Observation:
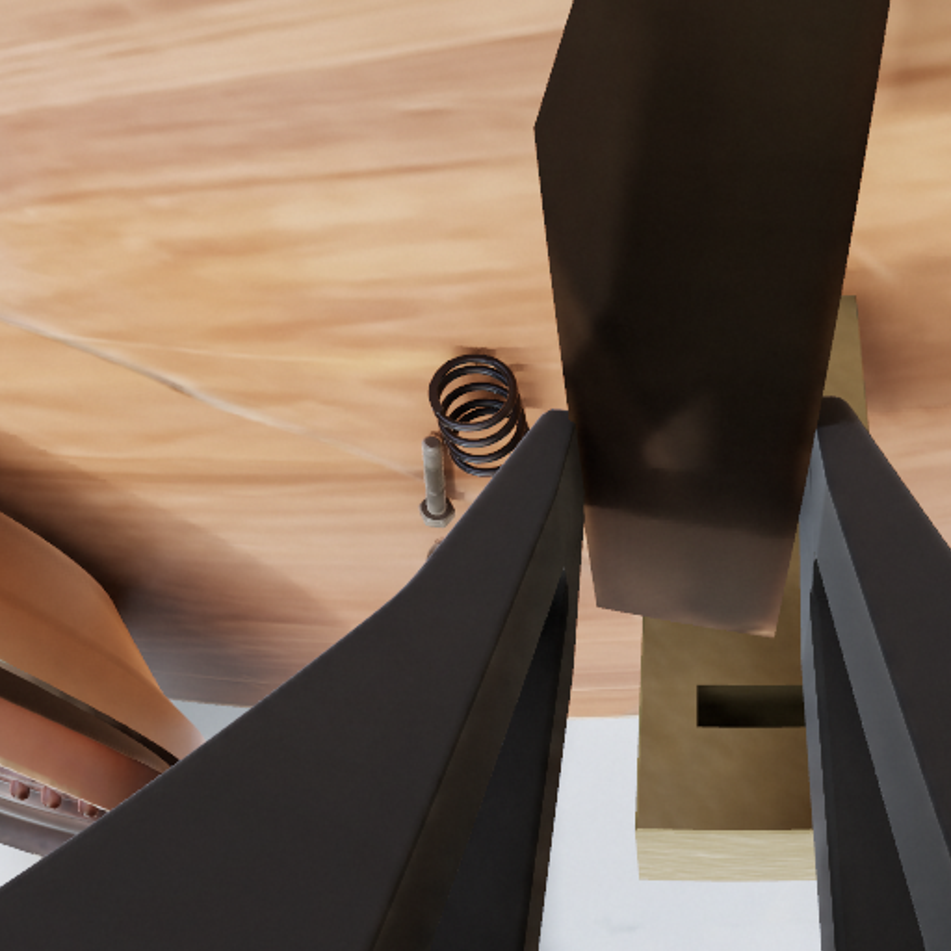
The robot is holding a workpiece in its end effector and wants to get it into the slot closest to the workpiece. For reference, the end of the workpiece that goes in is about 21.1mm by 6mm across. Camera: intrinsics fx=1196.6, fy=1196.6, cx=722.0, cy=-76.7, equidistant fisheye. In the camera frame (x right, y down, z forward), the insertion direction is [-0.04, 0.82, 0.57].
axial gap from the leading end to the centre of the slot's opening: 34 mm
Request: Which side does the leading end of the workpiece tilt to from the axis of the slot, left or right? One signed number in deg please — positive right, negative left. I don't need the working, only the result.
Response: 1
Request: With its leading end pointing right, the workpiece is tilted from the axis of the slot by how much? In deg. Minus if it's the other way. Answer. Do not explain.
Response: 1
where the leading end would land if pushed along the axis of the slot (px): [683, 691]
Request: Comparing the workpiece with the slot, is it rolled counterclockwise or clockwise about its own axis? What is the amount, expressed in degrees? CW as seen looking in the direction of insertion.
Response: 9 degrees clockwise
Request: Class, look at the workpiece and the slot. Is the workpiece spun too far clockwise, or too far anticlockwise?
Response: clockwise
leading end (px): [689, 602]
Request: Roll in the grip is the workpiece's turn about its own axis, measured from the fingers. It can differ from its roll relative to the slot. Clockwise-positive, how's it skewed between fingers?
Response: +8°
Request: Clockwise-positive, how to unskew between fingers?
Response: -8°
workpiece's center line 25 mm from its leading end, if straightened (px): [695, 509]
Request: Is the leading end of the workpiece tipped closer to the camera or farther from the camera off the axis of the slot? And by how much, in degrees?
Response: 1 degree closer
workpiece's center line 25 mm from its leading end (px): [693, 506]
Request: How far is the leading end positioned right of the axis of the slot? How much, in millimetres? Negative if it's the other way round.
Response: -13
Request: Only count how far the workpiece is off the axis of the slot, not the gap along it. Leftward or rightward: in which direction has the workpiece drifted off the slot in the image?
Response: Leftward
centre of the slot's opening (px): [775, 706]
